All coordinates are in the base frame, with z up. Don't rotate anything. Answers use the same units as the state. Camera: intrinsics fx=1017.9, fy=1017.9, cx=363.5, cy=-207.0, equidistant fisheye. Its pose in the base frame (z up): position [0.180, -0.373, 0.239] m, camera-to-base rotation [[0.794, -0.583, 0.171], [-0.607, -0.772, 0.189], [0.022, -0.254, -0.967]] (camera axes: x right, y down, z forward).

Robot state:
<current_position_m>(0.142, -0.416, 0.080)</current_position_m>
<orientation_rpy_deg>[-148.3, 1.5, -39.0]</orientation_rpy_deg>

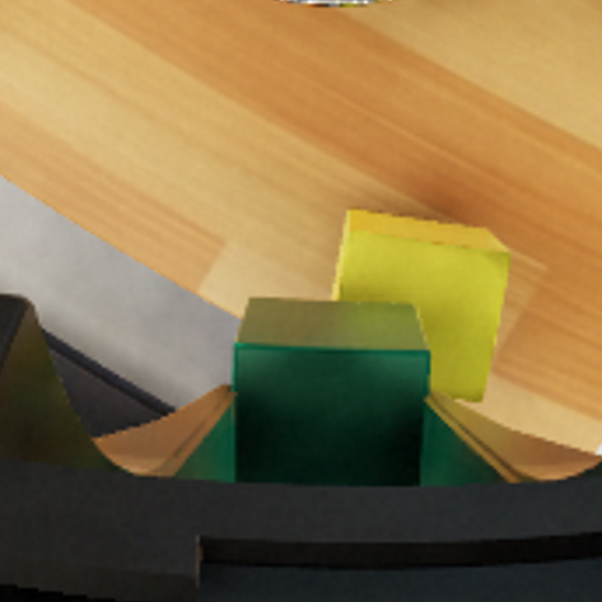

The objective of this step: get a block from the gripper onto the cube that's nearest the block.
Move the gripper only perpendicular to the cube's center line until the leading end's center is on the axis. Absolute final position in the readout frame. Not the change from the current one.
(0.160, -0.418, 0.080)
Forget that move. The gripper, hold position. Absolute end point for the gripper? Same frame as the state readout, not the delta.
(0.142, -0.416, 0.080)
